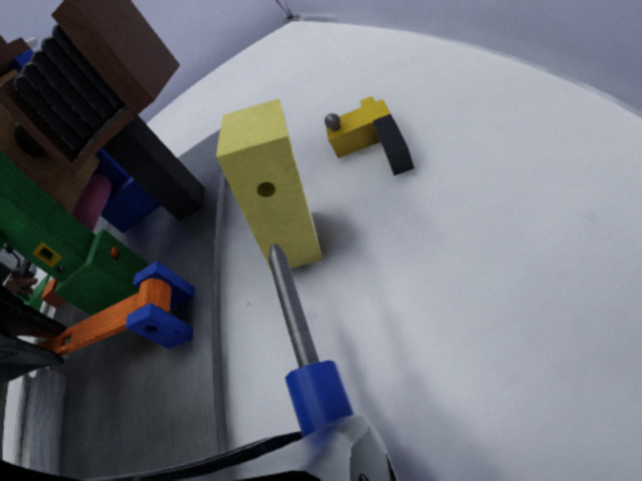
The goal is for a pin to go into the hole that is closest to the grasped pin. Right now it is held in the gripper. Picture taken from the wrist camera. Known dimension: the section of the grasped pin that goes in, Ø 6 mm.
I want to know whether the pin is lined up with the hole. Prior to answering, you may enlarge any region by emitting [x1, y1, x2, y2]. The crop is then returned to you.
[180, 150, 370, 340]
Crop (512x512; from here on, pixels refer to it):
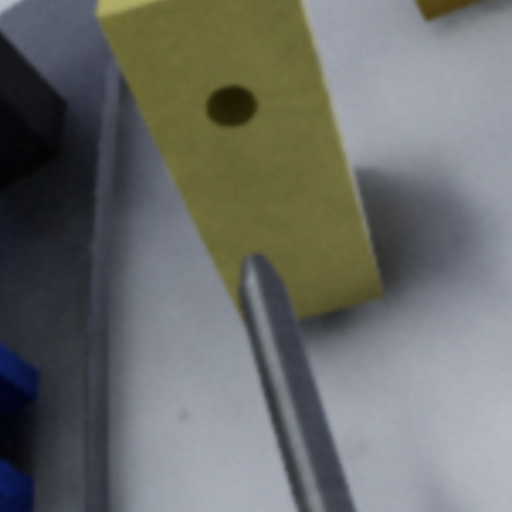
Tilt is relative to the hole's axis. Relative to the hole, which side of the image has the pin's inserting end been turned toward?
Left
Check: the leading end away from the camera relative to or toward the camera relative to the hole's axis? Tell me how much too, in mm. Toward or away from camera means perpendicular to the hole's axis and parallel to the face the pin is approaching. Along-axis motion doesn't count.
Away, 6.0 mm
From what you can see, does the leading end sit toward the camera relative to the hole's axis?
No
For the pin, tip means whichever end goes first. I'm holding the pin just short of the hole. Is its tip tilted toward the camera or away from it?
Toward the camera.
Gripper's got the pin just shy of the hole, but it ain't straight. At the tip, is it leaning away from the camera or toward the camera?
Toward
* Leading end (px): [253, 258]
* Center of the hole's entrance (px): [231, 106]
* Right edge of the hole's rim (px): [257, 104]
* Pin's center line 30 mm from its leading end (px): [316, 478]
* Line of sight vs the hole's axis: 37.3°
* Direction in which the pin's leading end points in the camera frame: [-0.30, -0.78, 0.55]
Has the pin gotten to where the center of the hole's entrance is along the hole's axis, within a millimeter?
No
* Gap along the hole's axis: 23.3 mm
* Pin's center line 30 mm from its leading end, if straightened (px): [280, 471]
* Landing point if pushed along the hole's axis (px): [240, 139]
